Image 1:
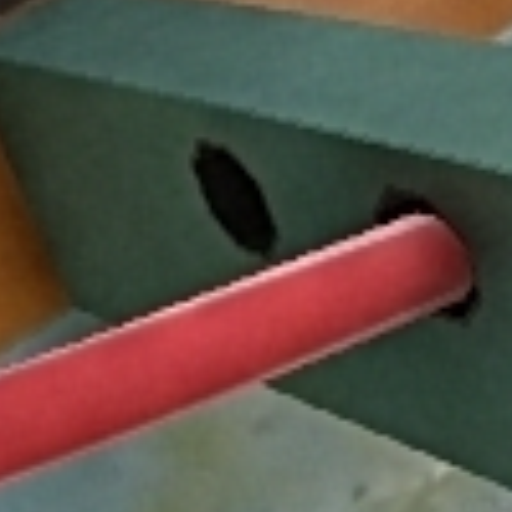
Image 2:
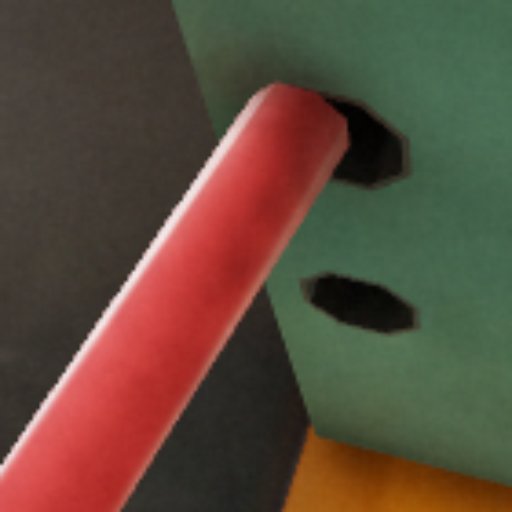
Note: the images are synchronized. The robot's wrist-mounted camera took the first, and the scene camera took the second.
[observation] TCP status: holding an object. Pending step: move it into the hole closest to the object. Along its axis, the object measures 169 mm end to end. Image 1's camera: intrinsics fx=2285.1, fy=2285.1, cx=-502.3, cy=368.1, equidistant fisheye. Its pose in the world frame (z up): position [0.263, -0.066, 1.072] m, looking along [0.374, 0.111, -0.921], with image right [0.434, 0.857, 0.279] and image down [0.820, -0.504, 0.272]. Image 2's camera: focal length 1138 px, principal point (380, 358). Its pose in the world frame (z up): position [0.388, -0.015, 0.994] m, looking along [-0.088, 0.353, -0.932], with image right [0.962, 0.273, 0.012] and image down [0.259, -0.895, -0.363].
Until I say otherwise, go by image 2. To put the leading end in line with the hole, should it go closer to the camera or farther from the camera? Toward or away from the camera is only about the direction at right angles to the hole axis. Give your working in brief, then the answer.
Image 2: leading end at (304, 116), hole at (332, 141)
Image 1: leading end at (443, 254), hole at (427, 256)
Let g be the gap along the axis, d the offset away from image 2's camera, and s the offset to the right in image 2
s ≈ -3.1 mm
In image 2 it looks -1.1 mm out along the axis: 0.86 g + 0.5 d + 0.01 s = -1.1
In image 1 it looks 0.7 mm across the axis (down is positive): -0.71 d + 0.71 s = 0.7
Solving: g = 1.1 mm, d = -4.1 mm
Final answer: Farther
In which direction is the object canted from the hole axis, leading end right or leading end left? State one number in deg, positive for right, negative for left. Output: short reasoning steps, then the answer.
Leading end at (304, 116)
30 mm back along its center line: (135, 413)
If it were straight, that would be at (188, 434)
The difference has a component of 57.3 px left
At about 13.06 px/mm, that's 57.3 / 13.06 = 4.4 mm
Its tail end leans asin(4.4 / 30) = 8° that way, so its leading end points right
Final answer: 8
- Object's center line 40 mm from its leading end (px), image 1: (95, 421)
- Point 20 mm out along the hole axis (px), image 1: (270, 361)
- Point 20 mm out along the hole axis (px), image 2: (264, 336)
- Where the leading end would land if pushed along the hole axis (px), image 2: (307, 105)
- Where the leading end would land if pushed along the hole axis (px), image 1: (451, 248)
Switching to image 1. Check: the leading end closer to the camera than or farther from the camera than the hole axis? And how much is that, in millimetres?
Closer, 5.1 mm
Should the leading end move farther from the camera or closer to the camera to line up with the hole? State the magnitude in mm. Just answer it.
Farther, 5.1 mm
